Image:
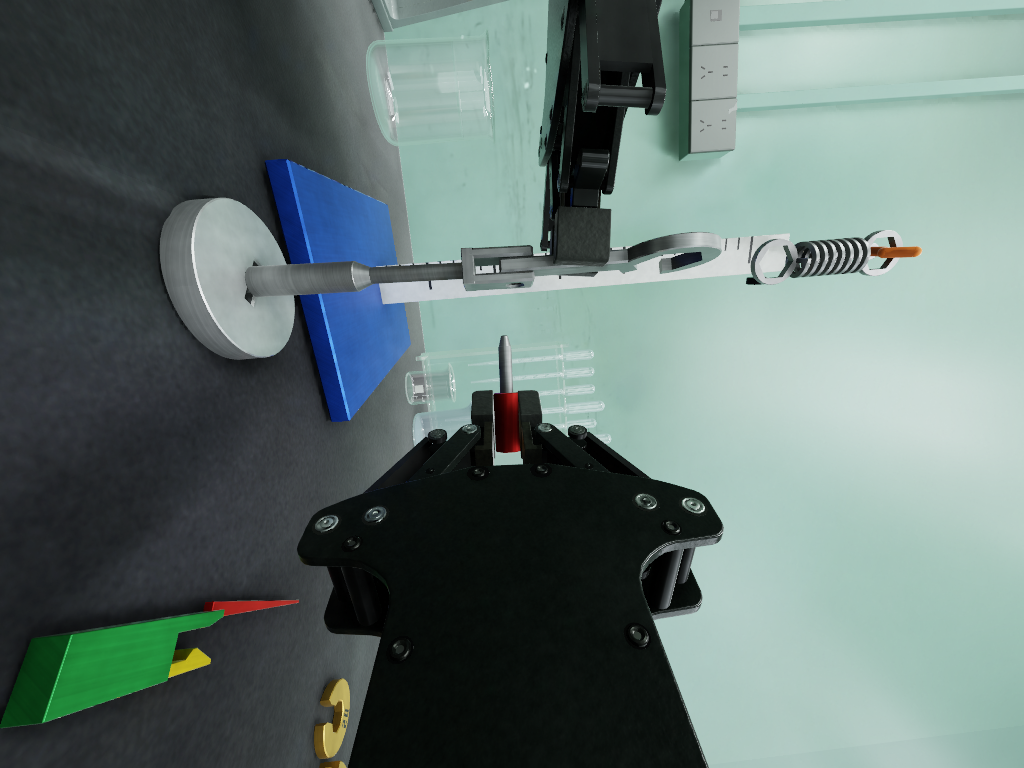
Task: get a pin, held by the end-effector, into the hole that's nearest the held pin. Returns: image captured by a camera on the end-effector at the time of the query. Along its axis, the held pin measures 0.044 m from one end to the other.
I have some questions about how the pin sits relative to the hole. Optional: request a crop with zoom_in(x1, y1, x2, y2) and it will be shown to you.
zoom_in(420, 220, 590, 390)
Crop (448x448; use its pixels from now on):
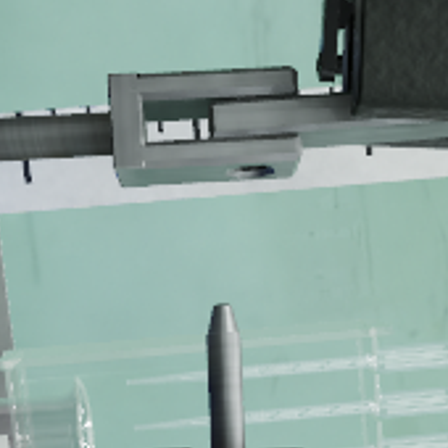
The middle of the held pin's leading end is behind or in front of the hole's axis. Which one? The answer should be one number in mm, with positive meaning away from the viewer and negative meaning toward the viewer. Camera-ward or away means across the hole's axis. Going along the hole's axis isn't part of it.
1
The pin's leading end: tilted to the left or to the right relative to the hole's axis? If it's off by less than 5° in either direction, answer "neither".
neither
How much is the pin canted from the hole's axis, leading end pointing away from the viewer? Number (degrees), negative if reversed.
1
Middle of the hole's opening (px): (250, 171)
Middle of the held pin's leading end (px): (222, 304)
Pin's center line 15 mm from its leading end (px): (226, 408)
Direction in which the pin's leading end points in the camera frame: [-0.04, -1.00, 0.00]
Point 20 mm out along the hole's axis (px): (259, 311)
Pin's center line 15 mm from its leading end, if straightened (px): (228, 408)
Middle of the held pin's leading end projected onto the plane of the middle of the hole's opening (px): (214, 175)
